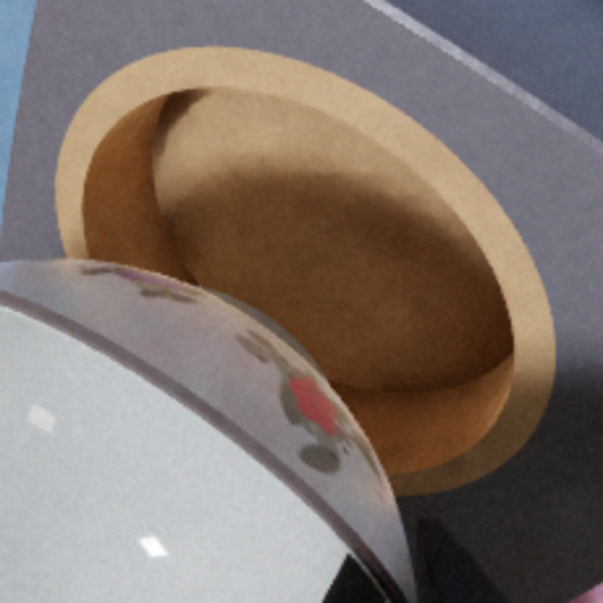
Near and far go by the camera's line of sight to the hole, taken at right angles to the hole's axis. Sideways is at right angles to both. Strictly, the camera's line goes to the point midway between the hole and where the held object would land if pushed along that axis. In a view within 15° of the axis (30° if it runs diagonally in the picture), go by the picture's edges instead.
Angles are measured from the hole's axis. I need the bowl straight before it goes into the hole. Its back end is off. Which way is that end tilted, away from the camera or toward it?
Toward the camera.

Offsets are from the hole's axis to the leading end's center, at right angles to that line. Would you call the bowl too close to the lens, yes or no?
No

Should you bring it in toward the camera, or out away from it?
In toward the camera
